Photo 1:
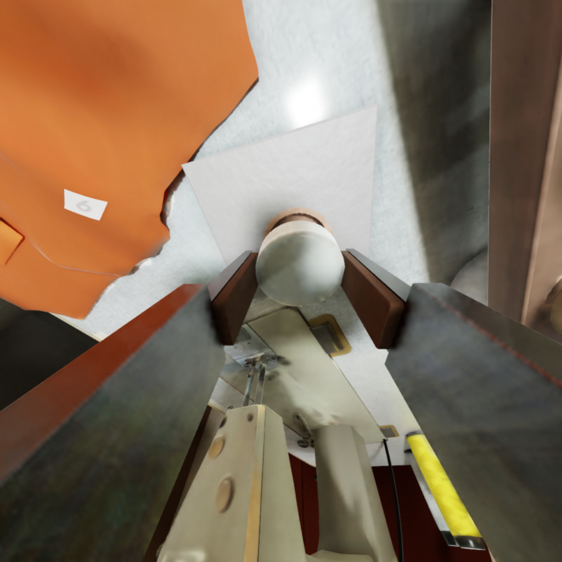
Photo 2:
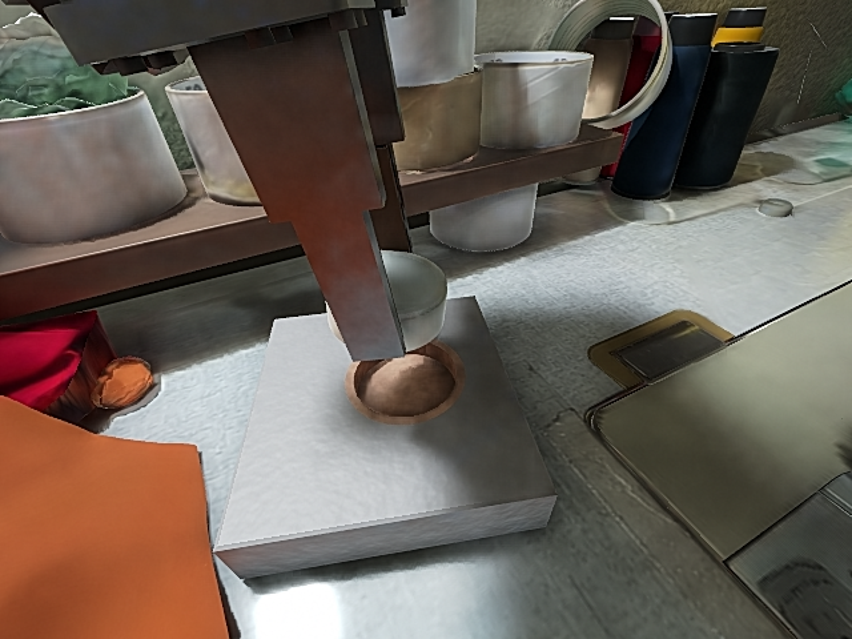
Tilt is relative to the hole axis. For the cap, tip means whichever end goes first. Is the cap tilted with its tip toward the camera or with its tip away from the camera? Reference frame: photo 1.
It's tilted 6° with its tip toward the camera.

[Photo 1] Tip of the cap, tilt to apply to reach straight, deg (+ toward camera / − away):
-6°

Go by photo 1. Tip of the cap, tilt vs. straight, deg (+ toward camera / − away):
6°

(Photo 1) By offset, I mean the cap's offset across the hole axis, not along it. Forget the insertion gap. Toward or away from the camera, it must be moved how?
Away from the camera

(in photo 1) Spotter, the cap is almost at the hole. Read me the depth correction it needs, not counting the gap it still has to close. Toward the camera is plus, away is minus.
-4 mm

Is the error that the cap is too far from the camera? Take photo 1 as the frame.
No
